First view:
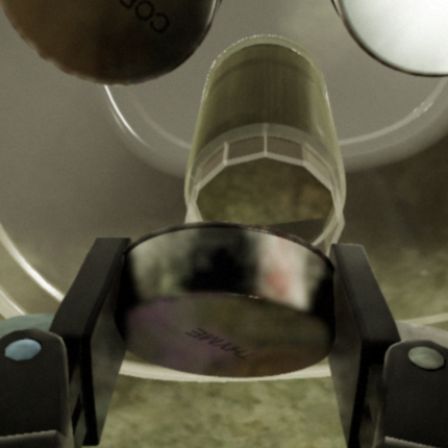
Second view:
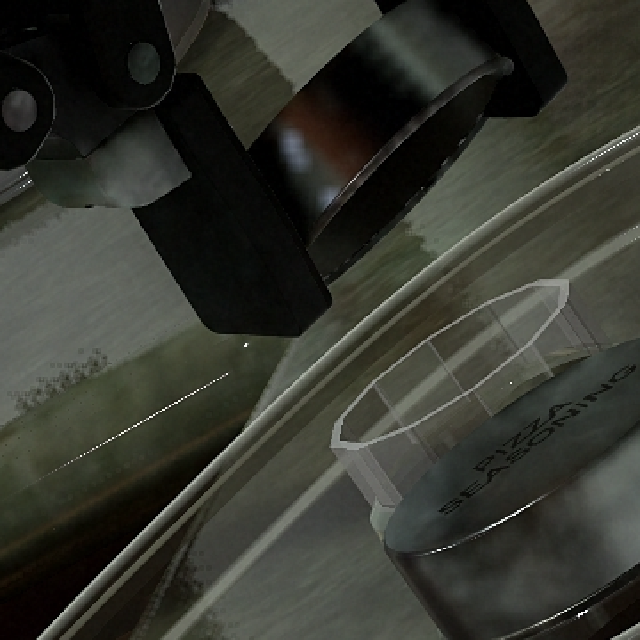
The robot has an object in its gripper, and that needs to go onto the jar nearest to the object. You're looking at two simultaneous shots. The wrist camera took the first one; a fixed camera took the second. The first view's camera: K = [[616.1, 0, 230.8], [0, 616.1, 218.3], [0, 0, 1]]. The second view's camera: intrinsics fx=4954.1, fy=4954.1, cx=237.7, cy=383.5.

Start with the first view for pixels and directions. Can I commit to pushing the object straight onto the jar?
No. Swing the object's tail end 24.2° toward the camera, pivoting on its leading end. Shift the object 7.6 mm right and 0.9 mm away from the camera. Then slide it straight on.
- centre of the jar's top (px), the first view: (264, 223)
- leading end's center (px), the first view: (227, 278)
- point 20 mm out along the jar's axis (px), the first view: (263, 275)
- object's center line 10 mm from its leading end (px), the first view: (224, 323)
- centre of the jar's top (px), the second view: (449, 363)
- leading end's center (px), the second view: (395, 188)
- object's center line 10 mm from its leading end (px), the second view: (340, 136)
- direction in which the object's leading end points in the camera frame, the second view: [0.71, 0.69, -0.16]
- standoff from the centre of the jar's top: 22.5 mm
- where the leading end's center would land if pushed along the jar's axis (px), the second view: (490, 328)
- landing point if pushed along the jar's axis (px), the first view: (232, 218)
